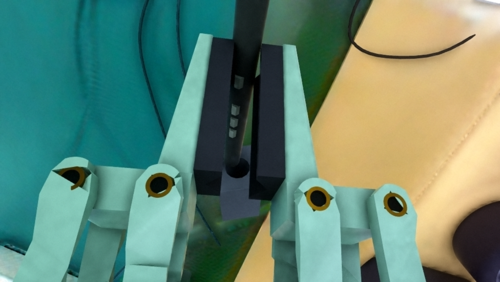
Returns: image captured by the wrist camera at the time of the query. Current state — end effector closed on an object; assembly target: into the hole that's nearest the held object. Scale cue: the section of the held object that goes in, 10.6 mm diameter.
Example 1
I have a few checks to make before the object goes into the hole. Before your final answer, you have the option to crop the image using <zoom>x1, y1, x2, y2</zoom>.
<zoom>180, 120, 280, 220</zoom>
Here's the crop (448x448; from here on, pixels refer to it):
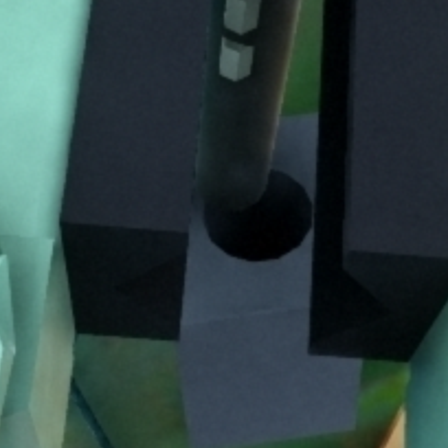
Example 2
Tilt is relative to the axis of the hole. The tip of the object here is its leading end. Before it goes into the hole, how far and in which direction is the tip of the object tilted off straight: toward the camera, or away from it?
6.4° away from the camera
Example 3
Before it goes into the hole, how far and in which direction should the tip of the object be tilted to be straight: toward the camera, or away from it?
6.4° toward the camera
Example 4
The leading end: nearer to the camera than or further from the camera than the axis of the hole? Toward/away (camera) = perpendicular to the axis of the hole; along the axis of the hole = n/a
Further
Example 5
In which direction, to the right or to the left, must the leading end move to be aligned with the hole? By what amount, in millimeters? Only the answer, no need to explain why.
Right, 3.8 mm
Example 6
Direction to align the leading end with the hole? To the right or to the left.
Right
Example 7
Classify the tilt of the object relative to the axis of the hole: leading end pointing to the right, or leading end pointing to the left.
Left
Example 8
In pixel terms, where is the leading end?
(229, 182)
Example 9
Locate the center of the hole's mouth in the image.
(257, 213)
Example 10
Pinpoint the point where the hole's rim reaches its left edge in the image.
(202, 216)
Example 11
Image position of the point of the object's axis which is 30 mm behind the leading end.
(244, 67)
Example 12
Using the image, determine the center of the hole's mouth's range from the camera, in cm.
17.7 cm
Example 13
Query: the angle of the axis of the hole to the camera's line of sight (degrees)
32.4°
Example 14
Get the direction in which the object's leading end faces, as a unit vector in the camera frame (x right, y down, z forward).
[-0.12, 0.52, 0.84]
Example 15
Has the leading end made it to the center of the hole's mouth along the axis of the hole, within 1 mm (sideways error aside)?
Yes
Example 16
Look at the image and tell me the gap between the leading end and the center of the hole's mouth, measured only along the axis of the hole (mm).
0.8 mm
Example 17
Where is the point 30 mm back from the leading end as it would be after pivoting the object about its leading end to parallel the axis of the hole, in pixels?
(220, 45)
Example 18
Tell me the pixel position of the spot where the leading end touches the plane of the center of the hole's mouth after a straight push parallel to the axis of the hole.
(229, 185)
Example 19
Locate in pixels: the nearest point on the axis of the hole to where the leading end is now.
(257, 210)
